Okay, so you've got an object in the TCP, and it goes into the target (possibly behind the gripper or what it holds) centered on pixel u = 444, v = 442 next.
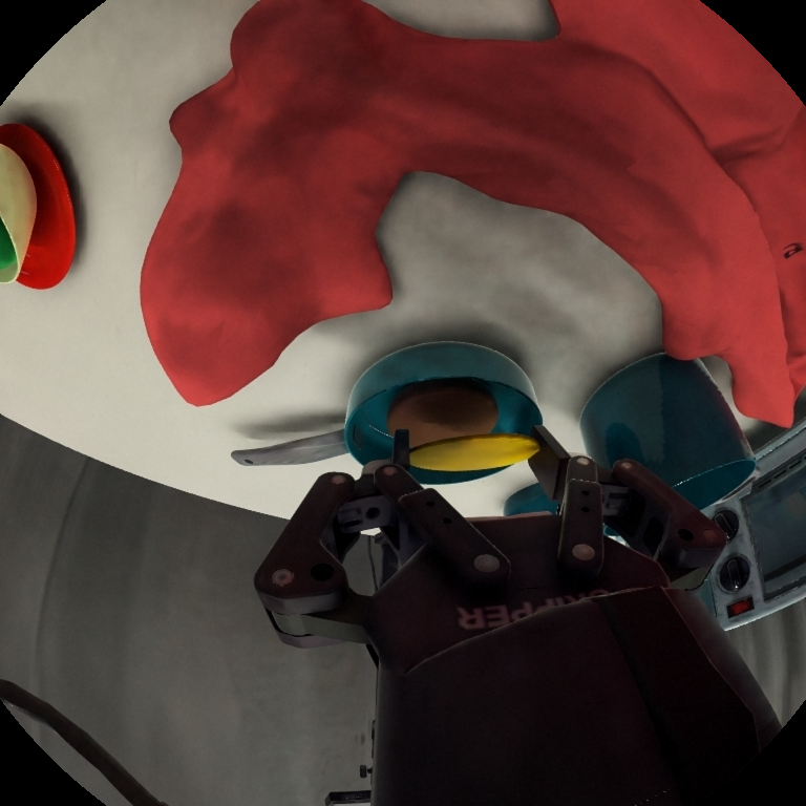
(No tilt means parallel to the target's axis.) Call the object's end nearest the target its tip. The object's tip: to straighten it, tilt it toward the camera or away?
Away, by 15°.
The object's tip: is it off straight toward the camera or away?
Toward, by 15°.
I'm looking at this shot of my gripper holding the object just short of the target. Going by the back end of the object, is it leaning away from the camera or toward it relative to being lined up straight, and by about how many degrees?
Away from the camera, 15°
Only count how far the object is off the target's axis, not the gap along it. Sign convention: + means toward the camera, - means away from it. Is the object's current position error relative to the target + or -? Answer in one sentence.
The error is +.
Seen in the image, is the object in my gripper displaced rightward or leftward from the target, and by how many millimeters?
Rightward, 14.4 mm
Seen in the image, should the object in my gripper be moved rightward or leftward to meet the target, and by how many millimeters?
Leftward, 14.4 mm
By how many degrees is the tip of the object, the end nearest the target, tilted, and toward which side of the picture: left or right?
2° to the right
